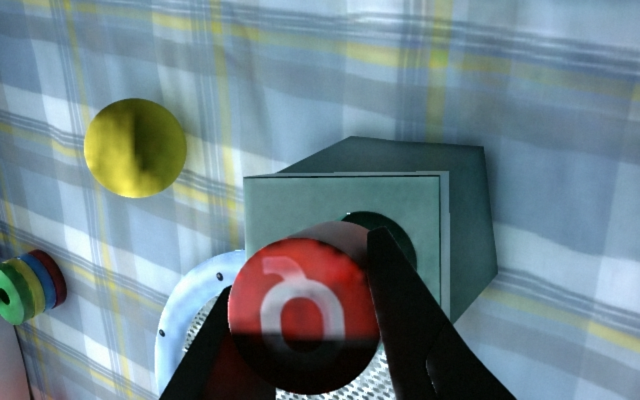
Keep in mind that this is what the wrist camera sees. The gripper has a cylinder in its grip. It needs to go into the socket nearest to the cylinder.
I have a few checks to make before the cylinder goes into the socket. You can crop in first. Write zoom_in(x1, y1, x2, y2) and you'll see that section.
zoom_in(230, 110, 510, 390)
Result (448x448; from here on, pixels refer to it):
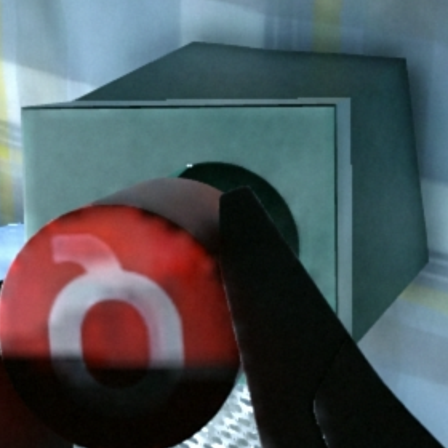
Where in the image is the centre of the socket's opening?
[215, 245]
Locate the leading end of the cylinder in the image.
[174, 280]
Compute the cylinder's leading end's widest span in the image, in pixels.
211 px
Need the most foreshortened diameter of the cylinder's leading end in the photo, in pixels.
198 px
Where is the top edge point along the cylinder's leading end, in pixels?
[174, 176]
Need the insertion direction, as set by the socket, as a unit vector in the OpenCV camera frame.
[0.28, -0.08, 0.96]
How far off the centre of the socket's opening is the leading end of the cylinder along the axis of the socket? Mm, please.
55.4 mm
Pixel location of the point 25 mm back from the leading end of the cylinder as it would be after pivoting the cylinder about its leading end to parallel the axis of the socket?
[121, 324]
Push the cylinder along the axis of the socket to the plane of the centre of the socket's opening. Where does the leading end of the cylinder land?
[246, 222]
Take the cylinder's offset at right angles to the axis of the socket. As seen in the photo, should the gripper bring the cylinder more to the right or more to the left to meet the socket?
It should bring it more to the left.
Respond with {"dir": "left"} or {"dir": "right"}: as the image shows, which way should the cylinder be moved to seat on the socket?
{"dir": "left"}
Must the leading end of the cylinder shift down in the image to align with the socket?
yes
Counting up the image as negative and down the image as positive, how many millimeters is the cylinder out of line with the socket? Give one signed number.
-4.8 mm
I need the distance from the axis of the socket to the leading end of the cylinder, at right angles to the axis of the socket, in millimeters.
7.7 mm
